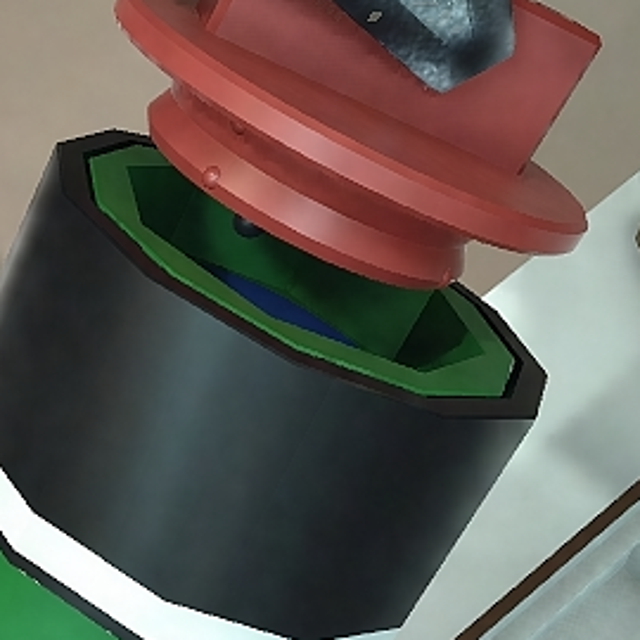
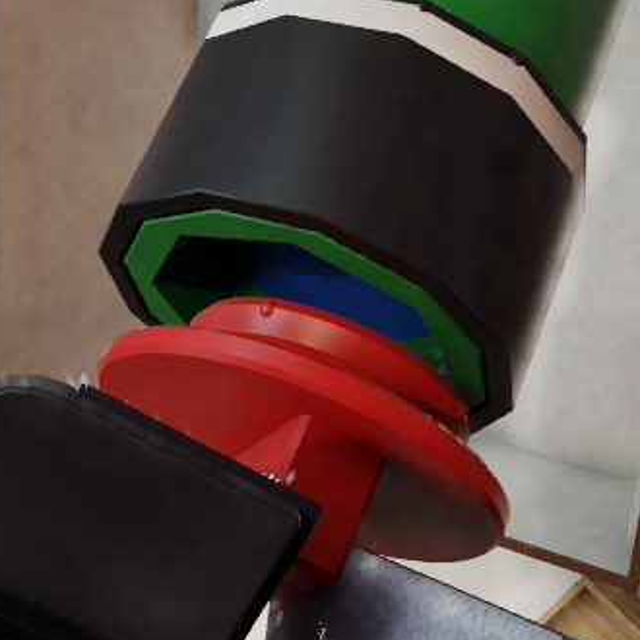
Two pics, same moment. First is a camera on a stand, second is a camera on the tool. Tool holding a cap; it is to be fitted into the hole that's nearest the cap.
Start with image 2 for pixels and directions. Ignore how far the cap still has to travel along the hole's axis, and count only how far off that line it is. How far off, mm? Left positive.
-6 mm
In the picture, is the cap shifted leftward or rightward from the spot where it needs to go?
It's shifted rightward.
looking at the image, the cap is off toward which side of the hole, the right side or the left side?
the right side
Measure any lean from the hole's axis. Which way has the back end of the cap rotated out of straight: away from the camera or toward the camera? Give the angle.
Away from the camera, 2°
